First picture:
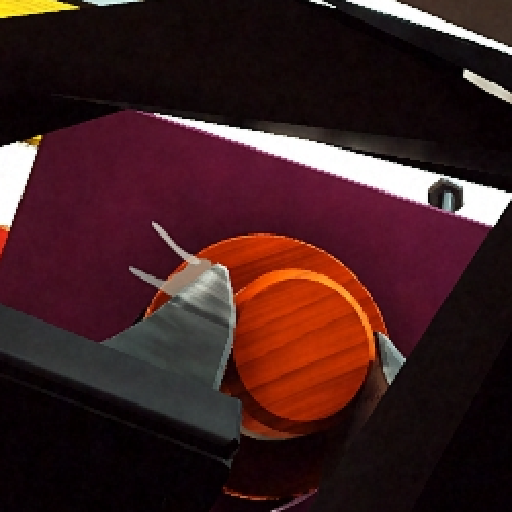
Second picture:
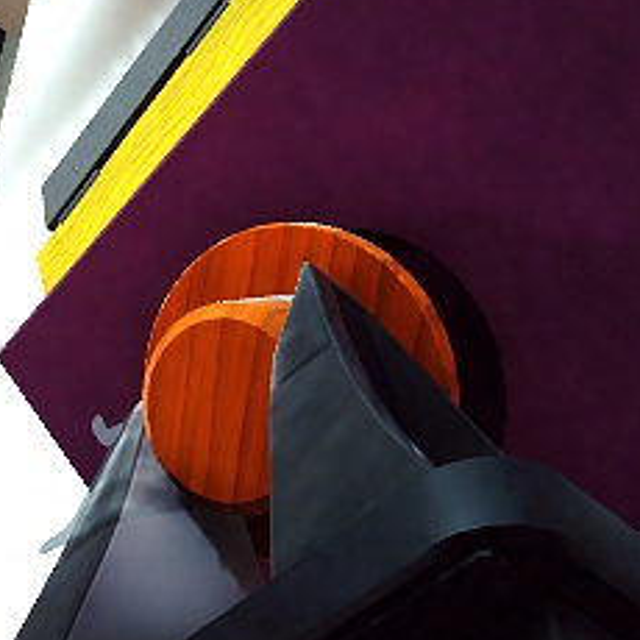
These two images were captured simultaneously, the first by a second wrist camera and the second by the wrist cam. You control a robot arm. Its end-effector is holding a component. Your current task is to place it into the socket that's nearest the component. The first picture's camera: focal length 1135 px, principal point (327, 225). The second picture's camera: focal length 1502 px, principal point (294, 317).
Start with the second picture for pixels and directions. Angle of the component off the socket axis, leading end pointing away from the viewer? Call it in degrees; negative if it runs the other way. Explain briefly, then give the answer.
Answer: If it were straight, the component would be seen about 32° from end-on
It's seen about 28° from end-on
Its rear end leans 32 - 28 = 4° toward the viewer, so its leading end points away from the viewer
Answer: +4
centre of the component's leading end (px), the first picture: (265, 365)
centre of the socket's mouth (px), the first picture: (243, 386)
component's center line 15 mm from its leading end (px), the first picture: (299, 349)
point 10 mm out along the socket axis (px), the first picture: (259, 375)
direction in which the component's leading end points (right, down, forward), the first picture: [-0.34, 0.25, 0.91]
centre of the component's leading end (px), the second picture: (301, 392)
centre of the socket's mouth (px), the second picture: (352, 392)
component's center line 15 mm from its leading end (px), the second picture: (230, 409)
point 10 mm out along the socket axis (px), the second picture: (307, 405)
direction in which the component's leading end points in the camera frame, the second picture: [0.46, -0.06, 0.89]
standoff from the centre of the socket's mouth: 10.1 mm
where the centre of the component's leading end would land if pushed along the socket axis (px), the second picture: (347, 380)
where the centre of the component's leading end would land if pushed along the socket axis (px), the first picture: (248, 377)
